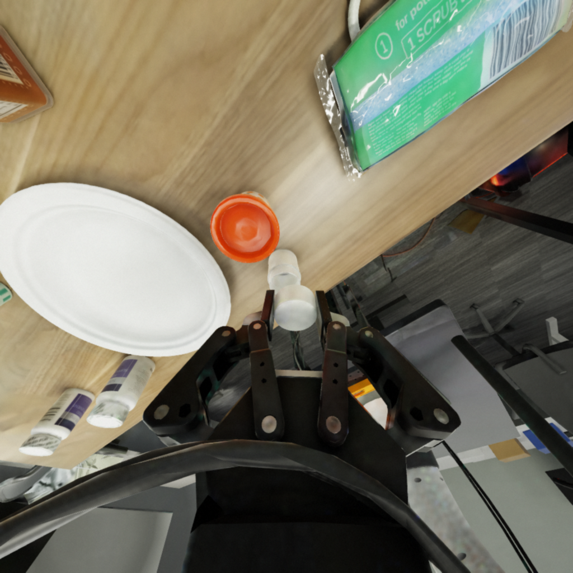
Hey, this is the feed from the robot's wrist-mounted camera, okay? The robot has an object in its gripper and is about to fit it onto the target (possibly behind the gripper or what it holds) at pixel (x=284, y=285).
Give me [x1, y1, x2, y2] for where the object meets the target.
[260, 240, 360, 340]
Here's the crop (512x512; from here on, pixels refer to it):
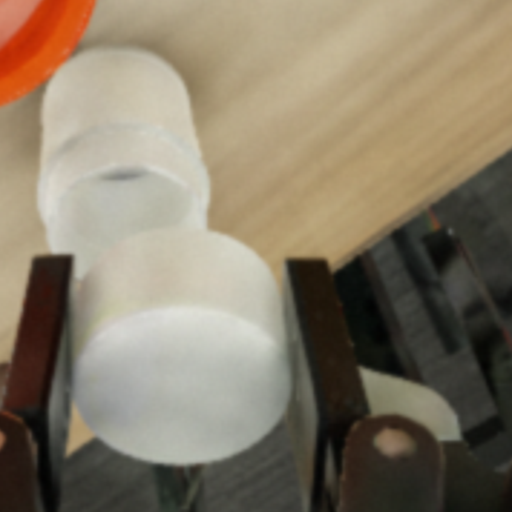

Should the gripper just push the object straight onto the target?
No. Swing the object's rear end 4 degrees right, pivoting on its leading end. Move the object 7 mm left and 3 mm away from the camera. Then guide it straight on.
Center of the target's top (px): (127, 232)
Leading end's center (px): (178, 307)
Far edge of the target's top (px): (134, 295)
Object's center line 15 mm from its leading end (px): (180, 372)
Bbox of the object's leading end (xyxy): [77, 226, 279, 380]
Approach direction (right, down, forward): [-0.05, -0.58, 0.81]
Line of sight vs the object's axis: 41 degrees
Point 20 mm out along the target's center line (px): (132, 300)
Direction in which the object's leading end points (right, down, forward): [0.01, -0.60, 0.80]
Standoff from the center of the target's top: 26 mm
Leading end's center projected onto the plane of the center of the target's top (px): (165, 216)
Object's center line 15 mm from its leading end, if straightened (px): (186, 371)
